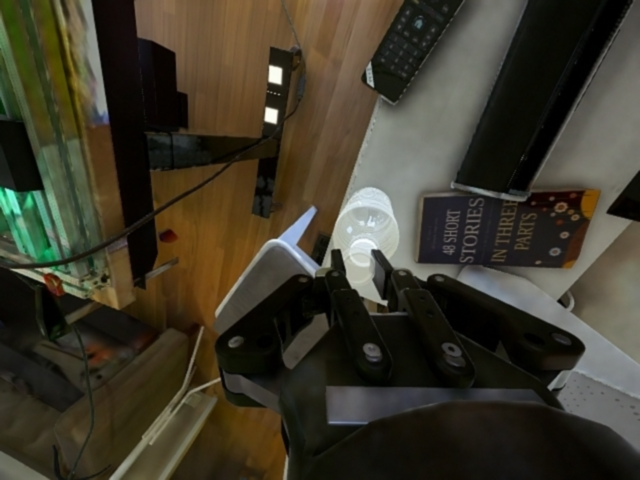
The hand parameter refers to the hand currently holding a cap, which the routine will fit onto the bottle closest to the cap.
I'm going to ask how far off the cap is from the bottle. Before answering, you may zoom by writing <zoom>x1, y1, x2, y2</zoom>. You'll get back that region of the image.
<zoom>300, 200, 400, 300</zoom>
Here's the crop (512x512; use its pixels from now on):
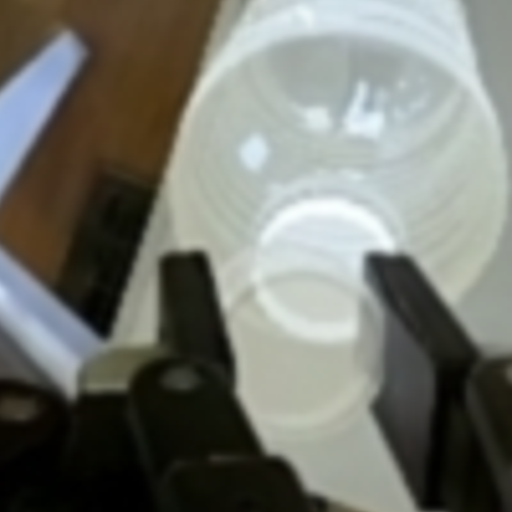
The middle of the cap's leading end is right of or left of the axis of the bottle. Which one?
left
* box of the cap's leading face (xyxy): [192, 241, 374, 418]
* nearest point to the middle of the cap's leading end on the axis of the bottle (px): (321, 300)
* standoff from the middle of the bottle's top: 7.9 mm
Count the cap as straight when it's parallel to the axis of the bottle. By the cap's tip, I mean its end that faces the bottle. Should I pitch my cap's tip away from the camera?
No.
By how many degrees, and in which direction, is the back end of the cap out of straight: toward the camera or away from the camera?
12°, toward the camera
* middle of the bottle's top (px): (323, 278)
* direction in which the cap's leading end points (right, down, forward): [-0.02, -0.18, 0.98]
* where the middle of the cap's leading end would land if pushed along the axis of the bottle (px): (287, 308)
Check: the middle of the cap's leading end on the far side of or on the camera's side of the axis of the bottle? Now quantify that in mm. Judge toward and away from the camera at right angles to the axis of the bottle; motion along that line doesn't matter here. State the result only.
far side, 6.0 mm
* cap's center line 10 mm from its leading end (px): (296, 351)
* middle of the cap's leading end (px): (283, 330)
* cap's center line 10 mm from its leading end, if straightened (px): (277, 362)
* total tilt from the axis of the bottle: 18°
